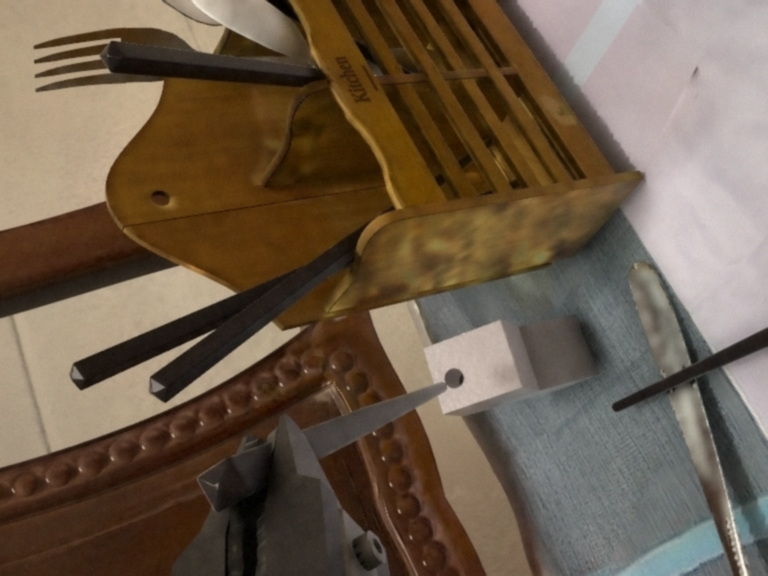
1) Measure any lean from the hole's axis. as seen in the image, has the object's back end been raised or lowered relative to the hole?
it's been lowered.
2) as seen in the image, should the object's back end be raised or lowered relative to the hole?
it should be raised.
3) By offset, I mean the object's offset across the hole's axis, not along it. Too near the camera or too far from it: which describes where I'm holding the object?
Too near the camera.
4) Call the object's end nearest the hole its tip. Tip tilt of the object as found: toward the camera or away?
As found, the tip is tilted 12° away from the camera.
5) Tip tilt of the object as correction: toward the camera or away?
As correction, the tip should be tilted 12° toward the camera.
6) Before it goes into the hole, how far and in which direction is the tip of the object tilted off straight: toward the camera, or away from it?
12° away from the camera
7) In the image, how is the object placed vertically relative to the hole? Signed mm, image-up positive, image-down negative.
-4.6 mm
